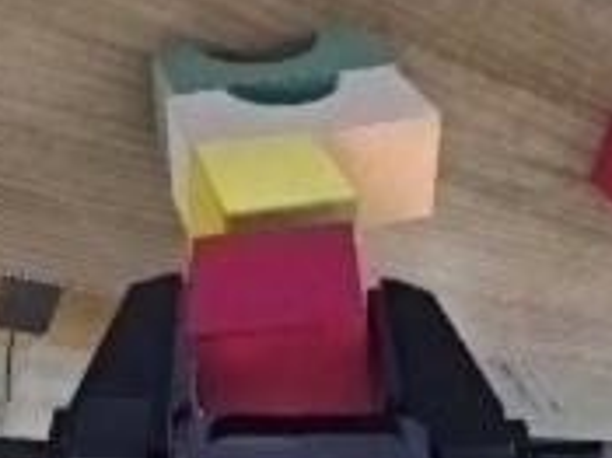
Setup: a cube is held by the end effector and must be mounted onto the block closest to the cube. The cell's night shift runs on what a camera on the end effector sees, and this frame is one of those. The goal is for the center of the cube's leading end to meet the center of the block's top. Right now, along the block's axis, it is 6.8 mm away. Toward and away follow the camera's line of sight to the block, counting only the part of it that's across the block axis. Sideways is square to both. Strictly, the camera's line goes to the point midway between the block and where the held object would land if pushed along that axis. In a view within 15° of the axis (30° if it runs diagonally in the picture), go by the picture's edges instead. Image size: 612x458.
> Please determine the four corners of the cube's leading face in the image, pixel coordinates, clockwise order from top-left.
(192,234), (352,218), (363,333), (216,347)
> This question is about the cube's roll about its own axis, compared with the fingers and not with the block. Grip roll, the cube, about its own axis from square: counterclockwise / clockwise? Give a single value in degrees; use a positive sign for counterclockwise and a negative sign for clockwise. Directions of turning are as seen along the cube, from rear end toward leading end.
9
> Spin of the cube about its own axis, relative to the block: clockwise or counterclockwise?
counterclockwise
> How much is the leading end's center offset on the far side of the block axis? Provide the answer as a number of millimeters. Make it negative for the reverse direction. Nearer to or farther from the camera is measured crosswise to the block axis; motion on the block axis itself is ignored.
-3
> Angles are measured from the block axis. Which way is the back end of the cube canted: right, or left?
It's canted left.
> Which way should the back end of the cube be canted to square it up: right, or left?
It should be canted right.
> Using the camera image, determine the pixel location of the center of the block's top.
(291,266)
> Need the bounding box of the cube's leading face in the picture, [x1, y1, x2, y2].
[192, 218, 363, 347]
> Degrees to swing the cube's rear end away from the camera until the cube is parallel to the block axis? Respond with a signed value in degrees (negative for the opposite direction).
8
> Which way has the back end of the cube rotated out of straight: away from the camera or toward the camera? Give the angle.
Toward the camera, 8°
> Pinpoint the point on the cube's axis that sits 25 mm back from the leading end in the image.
(282,372)
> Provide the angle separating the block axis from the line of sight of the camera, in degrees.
41°
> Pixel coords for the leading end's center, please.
(281,286)
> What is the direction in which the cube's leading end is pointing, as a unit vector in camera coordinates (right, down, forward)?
[-0.04, -0.51, 0.86]
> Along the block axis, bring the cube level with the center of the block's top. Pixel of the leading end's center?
(270,266)
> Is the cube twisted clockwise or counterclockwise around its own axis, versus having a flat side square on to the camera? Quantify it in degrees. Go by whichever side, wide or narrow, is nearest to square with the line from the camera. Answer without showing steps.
counterclockwise, 6°
